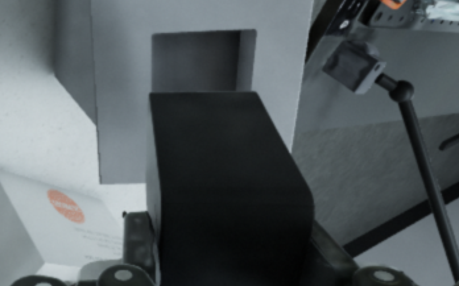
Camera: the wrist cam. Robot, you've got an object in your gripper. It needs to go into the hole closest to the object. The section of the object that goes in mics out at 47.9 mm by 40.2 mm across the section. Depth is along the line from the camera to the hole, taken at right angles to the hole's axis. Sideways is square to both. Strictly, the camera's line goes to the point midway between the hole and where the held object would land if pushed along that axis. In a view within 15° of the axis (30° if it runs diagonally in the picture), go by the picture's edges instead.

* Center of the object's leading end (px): (196, 139)
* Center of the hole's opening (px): (201, 87)
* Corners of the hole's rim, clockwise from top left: (151, 33), (257, 28), (246, 137), (151, 140)
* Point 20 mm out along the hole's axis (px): (207, 107)
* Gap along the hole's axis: 31.0 mm
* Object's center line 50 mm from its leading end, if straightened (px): (215, 214)
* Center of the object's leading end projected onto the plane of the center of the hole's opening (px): (187, 106)
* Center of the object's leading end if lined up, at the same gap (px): (211, 119)

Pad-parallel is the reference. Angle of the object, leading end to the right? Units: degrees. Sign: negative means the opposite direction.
0

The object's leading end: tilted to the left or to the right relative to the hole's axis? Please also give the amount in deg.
0°

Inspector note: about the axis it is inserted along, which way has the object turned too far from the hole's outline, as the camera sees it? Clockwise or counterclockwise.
clockwise

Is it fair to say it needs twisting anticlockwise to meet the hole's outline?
Yes

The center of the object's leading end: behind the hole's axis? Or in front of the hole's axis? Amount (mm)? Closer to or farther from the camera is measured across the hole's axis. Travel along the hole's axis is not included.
Behind, 7.0 mm

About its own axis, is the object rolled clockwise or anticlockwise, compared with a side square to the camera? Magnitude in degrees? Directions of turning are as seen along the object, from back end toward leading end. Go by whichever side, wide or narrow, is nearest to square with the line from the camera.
Clockwise, 16°

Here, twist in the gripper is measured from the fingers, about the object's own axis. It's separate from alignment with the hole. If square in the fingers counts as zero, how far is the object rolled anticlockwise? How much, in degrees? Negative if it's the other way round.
0
